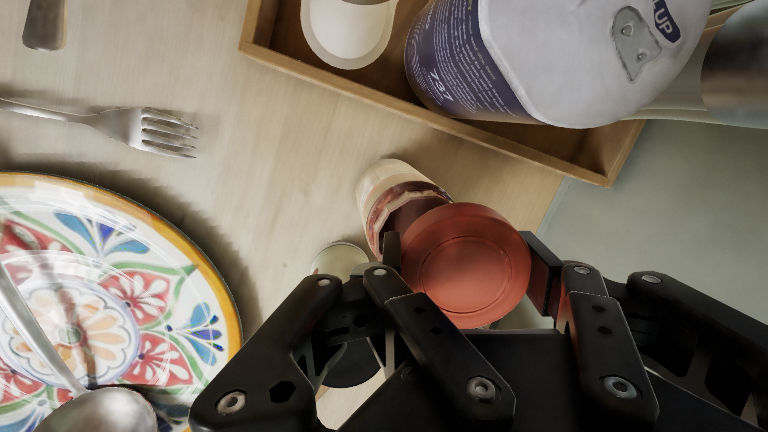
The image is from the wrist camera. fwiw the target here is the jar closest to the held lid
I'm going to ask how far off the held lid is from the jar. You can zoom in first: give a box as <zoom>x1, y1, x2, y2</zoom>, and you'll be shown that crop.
<zoom>340, 120, 560, 340</zoom>
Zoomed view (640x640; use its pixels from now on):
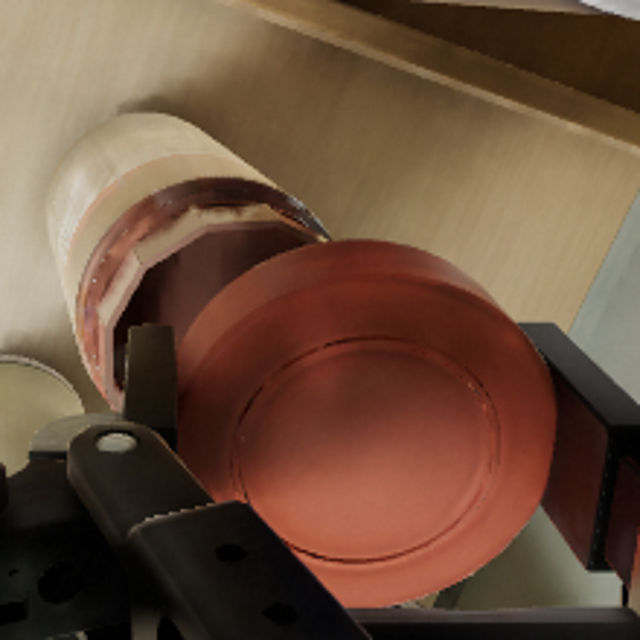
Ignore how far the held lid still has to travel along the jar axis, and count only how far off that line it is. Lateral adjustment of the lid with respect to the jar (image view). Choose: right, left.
Left
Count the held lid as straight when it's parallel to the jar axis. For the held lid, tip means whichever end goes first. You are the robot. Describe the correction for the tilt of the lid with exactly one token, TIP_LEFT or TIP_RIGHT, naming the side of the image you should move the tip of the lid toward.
TIP_LEFT
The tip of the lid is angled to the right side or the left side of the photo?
It is angled to the right side.
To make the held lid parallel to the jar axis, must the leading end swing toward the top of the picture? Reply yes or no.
no
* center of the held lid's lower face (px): [343, 405]
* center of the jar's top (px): [242, 353]
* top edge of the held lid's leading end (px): [358, 237]
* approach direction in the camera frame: [-0.14, -0.30, 0.94]
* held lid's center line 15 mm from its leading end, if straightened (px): [379, 450]
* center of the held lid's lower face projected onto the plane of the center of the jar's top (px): [299, 351]
